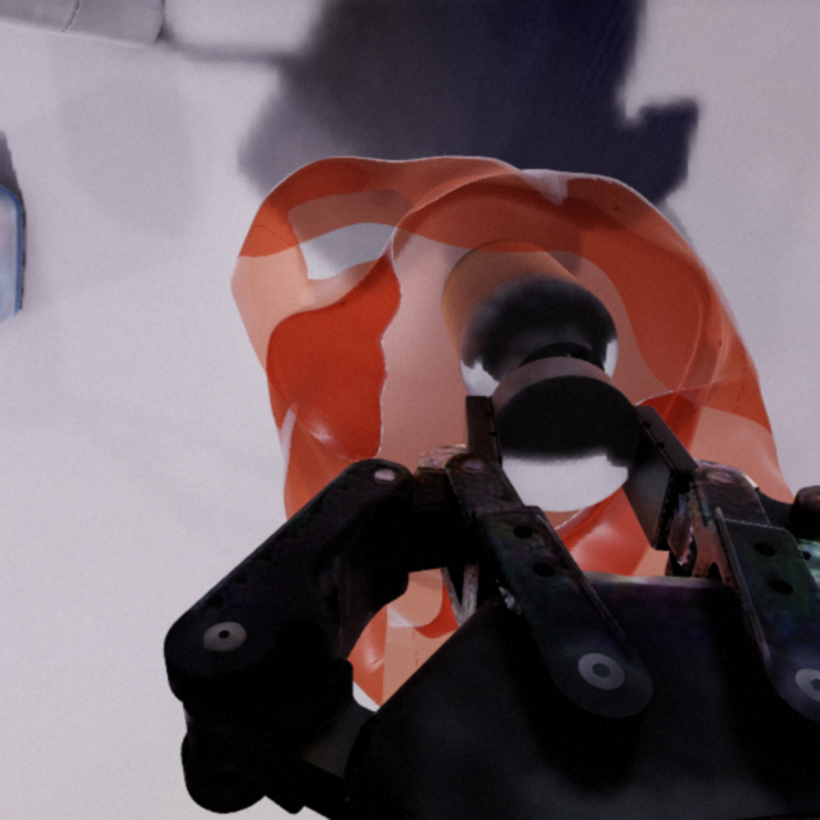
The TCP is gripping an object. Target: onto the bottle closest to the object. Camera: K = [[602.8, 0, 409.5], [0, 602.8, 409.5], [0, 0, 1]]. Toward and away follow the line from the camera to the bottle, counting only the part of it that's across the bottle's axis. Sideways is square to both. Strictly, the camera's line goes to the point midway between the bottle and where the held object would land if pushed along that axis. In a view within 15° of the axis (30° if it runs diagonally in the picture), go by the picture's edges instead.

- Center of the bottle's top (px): (558, 387)
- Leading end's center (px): (554, 424)
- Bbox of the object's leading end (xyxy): [483, 356, 625, 485]
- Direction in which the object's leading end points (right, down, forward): [0.04, -0.39, 0.92]
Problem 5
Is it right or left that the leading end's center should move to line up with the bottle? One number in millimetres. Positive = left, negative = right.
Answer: -6.5
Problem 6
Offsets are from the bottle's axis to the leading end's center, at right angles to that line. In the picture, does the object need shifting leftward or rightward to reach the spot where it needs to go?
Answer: It needs shifting rightward.
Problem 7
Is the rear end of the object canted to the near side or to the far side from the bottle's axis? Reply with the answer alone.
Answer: Near side
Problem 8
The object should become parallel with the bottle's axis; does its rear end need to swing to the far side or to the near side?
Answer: Far side
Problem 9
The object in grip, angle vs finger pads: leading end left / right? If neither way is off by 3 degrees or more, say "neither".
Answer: neither
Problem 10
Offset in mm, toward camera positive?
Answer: 6.0 mm
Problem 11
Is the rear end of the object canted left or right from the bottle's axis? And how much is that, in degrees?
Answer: Left, 3 degrees
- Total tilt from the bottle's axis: 8 degrees
